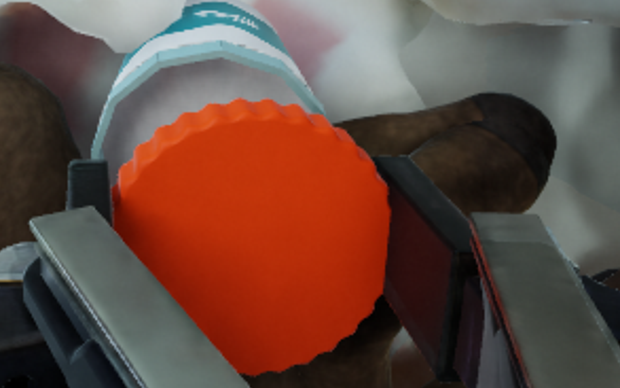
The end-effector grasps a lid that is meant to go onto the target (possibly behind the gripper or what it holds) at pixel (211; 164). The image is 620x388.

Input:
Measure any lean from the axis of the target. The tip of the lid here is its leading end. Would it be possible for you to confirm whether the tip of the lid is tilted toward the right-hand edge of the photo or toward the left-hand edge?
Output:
It is tilted toward the left-hand edge.
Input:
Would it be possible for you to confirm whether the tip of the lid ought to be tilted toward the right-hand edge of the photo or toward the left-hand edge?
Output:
It ought to be tilted toward the right-hand edge.
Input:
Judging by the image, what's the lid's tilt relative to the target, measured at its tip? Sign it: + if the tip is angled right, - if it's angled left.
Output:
-7°
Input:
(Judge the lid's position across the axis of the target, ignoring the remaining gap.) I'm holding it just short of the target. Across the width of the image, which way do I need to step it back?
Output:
To the left.
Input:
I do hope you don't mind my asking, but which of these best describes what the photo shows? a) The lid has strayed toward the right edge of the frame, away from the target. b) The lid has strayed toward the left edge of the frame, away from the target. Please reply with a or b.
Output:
a
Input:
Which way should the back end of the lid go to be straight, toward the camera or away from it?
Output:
Away from the camera, by 2°.
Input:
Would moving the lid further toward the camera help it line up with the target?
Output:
Yes
